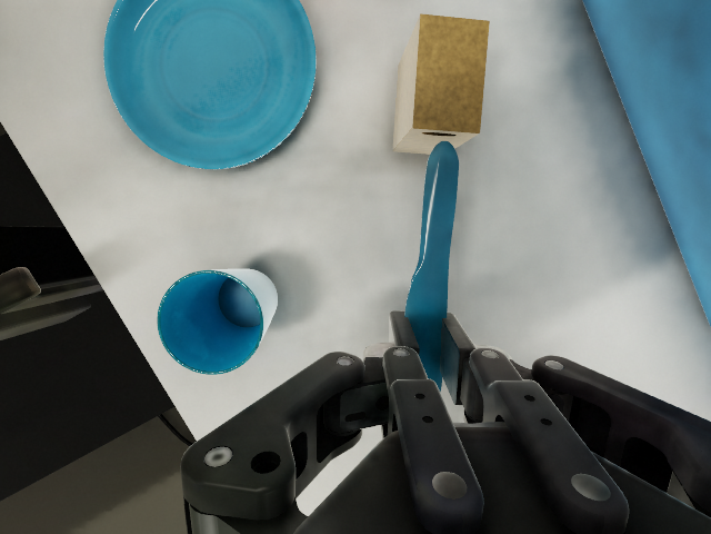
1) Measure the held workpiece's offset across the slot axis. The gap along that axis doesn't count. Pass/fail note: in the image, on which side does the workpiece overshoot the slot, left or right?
Right

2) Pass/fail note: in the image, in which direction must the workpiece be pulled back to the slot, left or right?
Left

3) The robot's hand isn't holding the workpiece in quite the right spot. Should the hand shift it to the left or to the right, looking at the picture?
It should shift it to the left.
